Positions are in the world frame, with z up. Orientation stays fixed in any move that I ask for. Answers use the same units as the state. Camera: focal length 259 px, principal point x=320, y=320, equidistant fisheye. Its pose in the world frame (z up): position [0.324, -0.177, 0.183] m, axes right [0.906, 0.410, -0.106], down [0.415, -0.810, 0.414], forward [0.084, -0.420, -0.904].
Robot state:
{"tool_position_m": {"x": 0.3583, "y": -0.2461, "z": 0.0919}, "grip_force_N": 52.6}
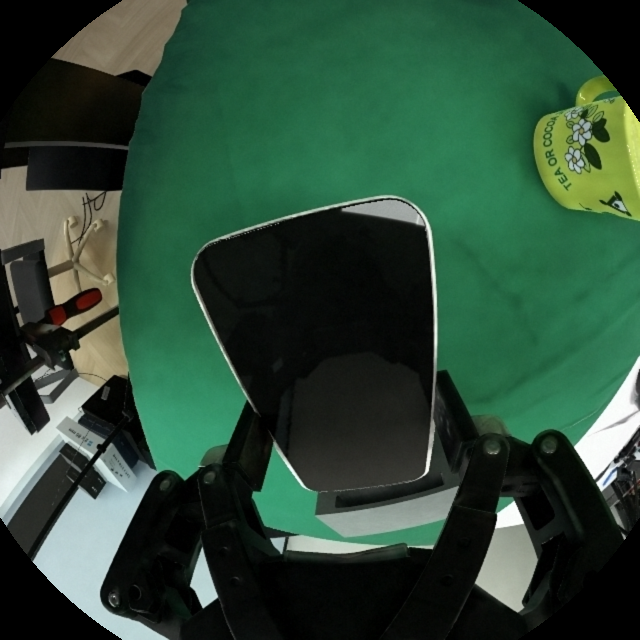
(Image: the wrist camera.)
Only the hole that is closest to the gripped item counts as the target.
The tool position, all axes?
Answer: {"x": 0.3583, "y": -0.2461, "z": 0.0919}
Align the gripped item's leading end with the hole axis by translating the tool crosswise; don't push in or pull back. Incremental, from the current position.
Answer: {"x": 0.0051, "y": 0.0062, "z": -0.0013}
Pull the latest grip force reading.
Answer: 52.6 N
